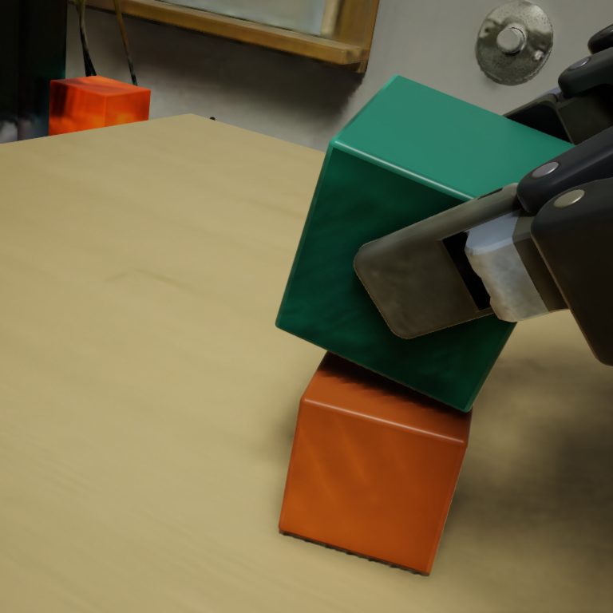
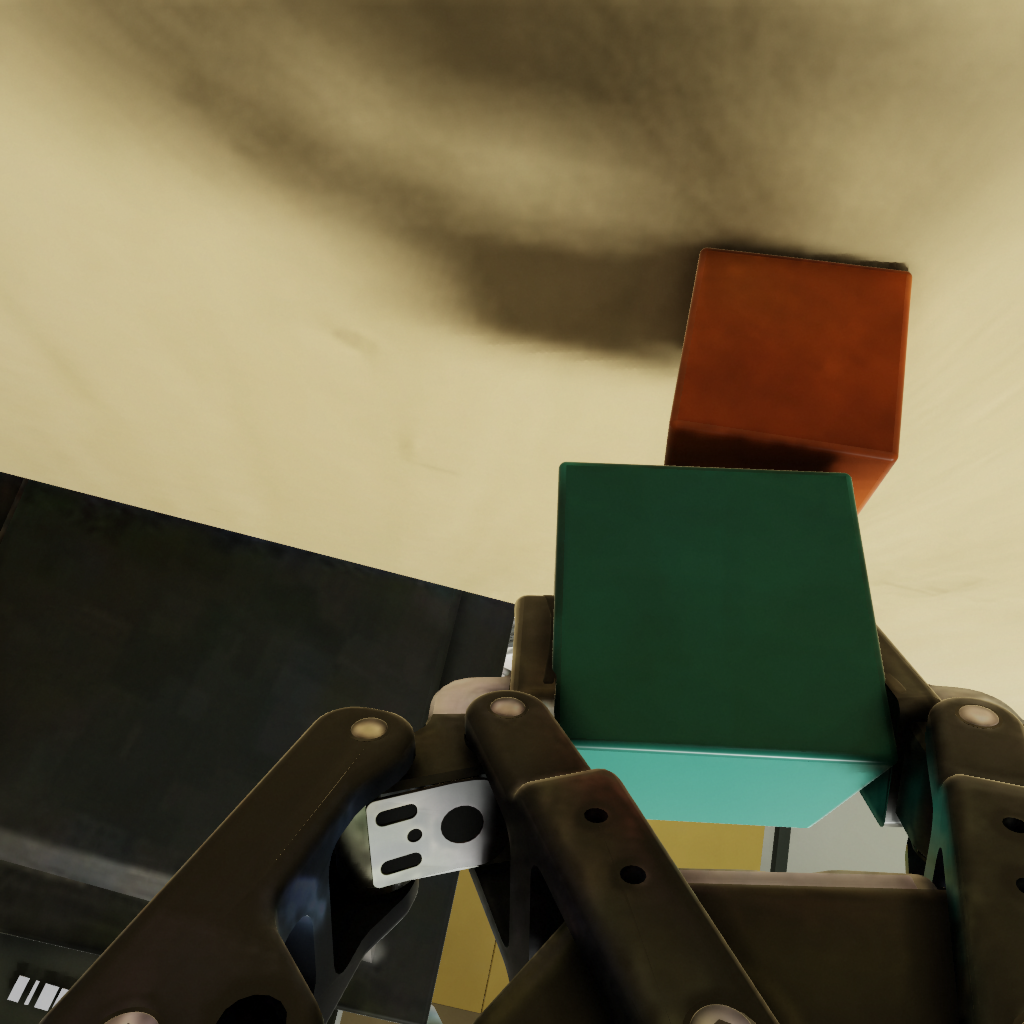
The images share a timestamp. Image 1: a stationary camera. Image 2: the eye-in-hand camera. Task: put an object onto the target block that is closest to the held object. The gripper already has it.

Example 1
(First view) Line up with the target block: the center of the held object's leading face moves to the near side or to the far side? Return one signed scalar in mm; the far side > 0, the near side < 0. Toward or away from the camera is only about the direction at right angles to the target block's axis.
-13.6
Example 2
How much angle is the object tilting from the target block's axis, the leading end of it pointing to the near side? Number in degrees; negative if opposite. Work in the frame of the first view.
-11
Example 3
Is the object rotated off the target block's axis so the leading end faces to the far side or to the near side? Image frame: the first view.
far side
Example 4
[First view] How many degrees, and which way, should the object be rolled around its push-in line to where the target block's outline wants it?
3° counterclockwise.
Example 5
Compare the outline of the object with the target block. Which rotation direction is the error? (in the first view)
Clockwise
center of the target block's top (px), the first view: x=396, y=380
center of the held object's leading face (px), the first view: x=395, y=316
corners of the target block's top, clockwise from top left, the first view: x=336, y=328, x=480, y=365, x=469, y=444, x=298, y=397
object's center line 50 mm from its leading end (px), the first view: x=469, y=142
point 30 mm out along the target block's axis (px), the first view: x=422, y=268
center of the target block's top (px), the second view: x=764, y=485
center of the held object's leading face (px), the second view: x=684, y=532
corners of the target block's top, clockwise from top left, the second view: x=668, y=424, x=903, y=460, x=845, y=537, x=656, y=505
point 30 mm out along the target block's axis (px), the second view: x=743, y=635
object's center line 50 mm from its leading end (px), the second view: x=695, y=792
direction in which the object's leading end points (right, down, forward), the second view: [0.06, -0.87, 0.50]
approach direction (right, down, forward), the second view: [0.22, -0.92, 0.33]
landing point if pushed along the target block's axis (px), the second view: x=692, y=483
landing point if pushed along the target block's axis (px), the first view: x=387, y=352
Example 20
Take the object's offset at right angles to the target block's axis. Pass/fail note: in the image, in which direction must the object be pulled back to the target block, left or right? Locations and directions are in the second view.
Right
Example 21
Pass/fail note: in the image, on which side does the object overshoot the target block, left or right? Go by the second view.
Left
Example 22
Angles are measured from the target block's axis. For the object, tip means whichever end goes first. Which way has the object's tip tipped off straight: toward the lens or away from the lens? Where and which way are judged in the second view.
Away from the lens, by 9°.
